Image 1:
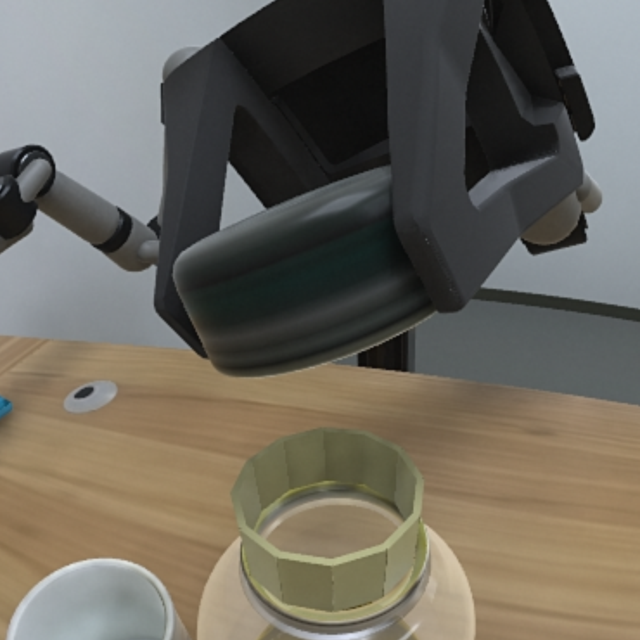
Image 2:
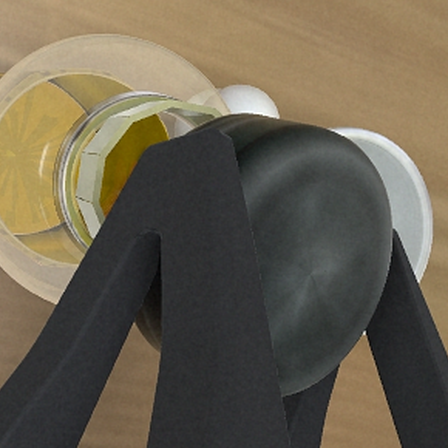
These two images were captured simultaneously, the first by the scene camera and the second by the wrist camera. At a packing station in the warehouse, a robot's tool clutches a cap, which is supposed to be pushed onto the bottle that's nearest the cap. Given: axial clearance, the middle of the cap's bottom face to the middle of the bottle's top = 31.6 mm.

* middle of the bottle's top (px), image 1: (327, 486)
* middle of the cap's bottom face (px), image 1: (336, 311)
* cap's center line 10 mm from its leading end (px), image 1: (312, 252)
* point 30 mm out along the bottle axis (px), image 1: (316, 339)
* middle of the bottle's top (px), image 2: (179, 191)
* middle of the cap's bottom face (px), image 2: (229, 243)
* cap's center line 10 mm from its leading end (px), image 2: (272, 259)
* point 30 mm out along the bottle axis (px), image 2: (242, 205)
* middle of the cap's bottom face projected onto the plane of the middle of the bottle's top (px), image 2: (165, 221)
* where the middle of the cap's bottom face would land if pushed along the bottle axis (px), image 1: (344, 464)

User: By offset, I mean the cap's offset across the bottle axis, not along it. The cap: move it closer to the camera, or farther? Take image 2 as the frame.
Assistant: Farther

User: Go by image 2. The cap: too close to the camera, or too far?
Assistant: Too close

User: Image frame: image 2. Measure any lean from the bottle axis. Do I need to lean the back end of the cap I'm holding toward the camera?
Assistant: Yes.

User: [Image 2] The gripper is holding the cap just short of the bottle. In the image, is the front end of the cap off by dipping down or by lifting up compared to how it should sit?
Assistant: up

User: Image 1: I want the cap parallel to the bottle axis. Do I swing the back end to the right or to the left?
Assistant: right

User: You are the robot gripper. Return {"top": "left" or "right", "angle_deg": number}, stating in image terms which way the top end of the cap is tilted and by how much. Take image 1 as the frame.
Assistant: {"top": "left", "angle_deg": 16}

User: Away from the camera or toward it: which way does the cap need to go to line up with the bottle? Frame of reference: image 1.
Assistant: toward

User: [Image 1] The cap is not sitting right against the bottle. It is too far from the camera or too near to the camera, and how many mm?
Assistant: Too far from the camera, by 5.7 mm.
